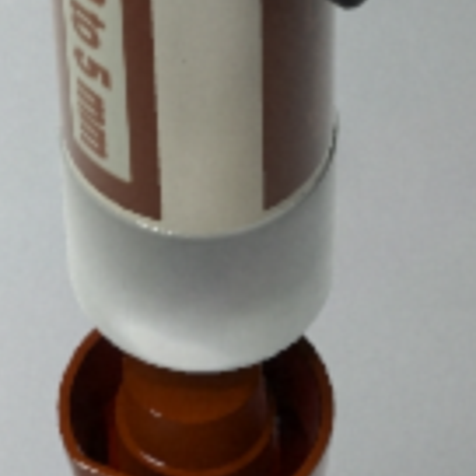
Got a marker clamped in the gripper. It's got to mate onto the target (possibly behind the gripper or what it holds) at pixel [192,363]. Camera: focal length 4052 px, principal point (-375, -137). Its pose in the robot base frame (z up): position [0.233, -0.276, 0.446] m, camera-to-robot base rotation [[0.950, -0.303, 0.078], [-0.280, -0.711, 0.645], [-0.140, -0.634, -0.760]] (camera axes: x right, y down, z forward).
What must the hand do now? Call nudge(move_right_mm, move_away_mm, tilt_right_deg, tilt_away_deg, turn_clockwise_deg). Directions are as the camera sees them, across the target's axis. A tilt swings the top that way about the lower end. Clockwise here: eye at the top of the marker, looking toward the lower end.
nudge(-1.0, -6.2, -1, 1, 0)

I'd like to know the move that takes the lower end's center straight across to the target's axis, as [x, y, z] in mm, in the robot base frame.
[-2.9, -5.5, 0.0]

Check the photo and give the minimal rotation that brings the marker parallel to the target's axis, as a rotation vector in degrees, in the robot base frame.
[-1, 0, 0]

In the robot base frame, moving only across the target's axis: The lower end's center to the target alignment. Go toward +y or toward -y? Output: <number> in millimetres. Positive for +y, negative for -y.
-5.5

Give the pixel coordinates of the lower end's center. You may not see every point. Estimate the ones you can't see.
(201, 260)

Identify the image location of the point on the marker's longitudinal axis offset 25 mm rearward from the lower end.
(194, 41)

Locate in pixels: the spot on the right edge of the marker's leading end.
(336, 255)

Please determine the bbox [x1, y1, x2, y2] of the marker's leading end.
[68, 151, 336, 374]

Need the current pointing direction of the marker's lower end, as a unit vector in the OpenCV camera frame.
[0.13, 0.62, 0.77]

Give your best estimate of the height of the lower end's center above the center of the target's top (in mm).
3.0 mm

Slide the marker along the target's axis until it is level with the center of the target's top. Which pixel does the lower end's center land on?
(203, 285)
